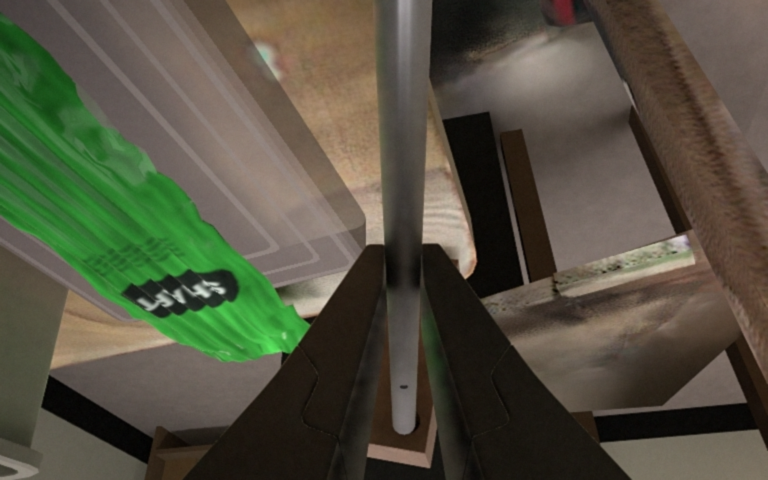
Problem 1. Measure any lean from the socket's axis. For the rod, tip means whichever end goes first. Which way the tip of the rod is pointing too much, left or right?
It points too much to the left.
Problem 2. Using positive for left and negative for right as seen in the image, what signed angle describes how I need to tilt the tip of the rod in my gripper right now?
-8°
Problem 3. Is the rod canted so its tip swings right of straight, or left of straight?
Left
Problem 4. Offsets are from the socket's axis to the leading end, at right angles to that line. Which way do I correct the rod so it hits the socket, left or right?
right
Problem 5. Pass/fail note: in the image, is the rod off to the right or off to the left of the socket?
Off to the left
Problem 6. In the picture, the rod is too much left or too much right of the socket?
Too much left
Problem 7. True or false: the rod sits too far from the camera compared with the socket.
False
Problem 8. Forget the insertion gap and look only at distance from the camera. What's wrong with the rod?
Too close to the camera.
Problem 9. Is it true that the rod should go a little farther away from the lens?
Yes
